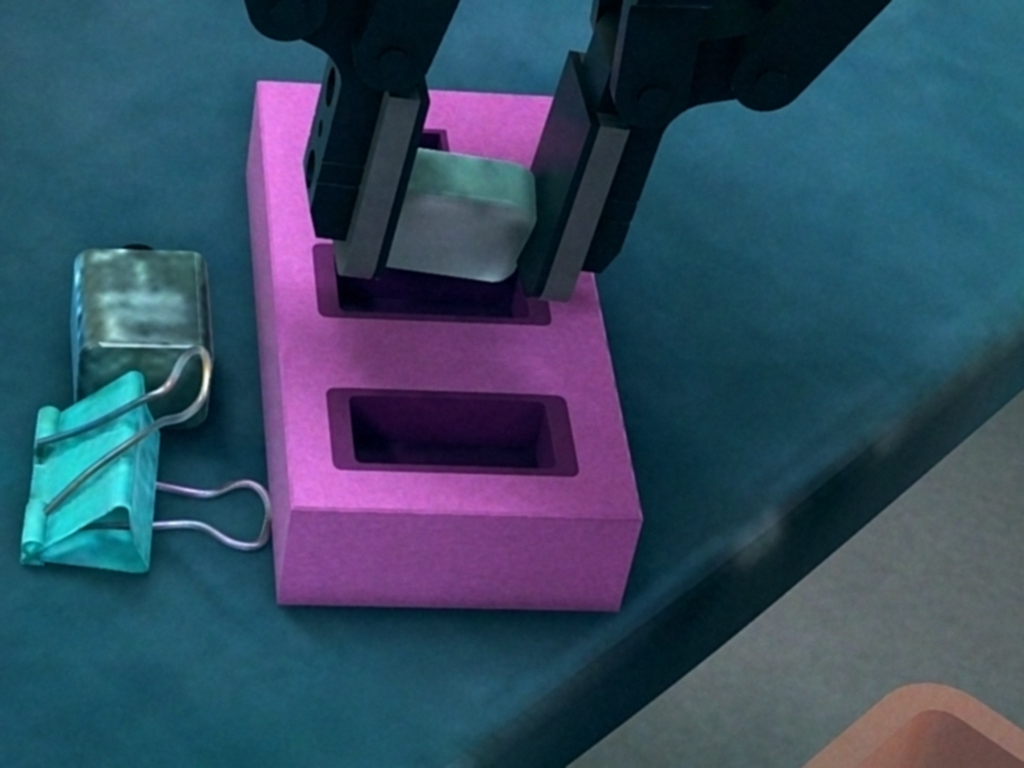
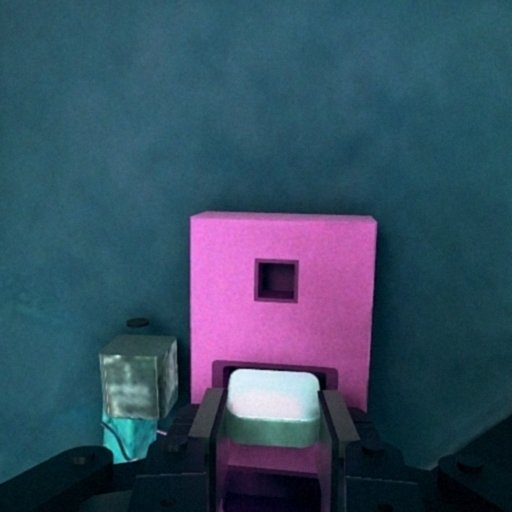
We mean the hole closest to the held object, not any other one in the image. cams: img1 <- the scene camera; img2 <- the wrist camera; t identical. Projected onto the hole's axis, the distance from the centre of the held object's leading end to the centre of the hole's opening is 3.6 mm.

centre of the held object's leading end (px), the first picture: (433, 251)
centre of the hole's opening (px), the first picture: (431, 284)
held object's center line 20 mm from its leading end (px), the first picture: (463, 180)
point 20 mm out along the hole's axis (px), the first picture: (447, 194)
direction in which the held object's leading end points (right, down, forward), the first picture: [-0.27, 0.55, 0.79]
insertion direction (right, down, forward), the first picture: [-0.15, 0.73, 0.67]
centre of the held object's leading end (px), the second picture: (273, 383)
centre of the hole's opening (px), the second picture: (273, 392)
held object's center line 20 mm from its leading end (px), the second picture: (272, 427)
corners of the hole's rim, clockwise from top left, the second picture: (223, 365), (326, 372), (324, 419), (222, 411)
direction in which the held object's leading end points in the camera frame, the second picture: [0.05, -0.38, 0.93]
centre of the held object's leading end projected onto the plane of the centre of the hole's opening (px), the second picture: (274, 379)
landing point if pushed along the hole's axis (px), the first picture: (430, 267)
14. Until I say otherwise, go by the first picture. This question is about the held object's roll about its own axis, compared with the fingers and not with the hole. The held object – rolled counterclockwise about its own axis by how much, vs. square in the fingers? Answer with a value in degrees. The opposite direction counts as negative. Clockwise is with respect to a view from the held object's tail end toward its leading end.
-2
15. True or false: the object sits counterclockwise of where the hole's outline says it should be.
False.
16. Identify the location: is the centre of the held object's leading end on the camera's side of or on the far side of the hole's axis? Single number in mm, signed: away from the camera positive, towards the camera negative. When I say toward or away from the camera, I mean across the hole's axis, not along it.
4.4
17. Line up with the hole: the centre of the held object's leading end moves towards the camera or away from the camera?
towards
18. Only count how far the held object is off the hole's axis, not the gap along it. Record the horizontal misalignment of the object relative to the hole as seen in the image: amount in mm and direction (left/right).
0.6 mm left
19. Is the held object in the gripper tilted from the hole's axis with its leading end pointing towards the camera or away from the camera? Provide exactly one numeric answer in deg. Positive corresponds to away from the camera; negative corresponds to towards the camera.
11
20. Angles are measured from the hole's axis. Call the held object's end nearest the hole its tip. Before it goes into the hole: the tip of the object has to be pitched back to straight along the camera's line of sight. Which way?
Toward the lens
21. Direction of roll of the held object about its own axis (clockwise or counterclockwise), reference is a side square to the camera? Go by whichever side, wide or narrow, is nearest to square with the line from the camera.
counterclockwise
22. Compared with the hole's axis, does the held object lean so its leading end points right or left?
left
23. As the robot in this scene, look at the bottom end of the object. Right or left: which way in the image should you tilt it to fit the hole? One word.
right
